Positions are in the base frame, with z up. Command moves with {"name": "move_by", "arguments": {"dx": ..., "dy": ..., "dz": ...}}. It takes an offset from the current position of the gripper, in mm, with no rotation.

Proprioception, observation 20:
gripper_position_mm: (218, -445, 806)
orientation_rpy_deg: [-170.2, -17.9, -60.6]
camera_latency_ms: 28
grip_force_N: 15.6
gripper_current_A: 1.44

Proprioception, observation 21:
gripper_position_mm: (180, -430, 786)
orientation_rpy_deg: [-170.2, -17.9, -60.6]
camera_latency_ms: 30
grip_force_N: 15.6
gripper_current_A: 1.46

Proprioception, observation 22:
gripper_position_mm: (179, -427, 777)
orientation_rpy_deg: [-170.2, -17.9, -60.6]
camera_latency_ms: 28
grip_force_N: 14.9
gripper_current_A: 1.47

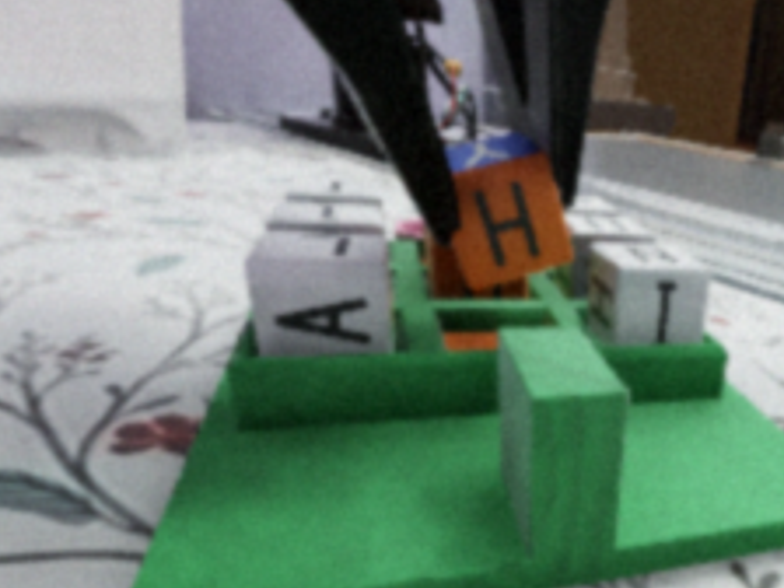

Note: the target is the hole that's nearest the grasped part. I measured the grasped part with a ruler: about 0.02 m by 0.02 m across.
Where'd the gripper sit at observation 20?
(218, -445, 806)
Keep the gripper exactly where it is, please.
{"name": "move_by", "arguments": {"dx": 0, "dy": 0, "dz": 0}}
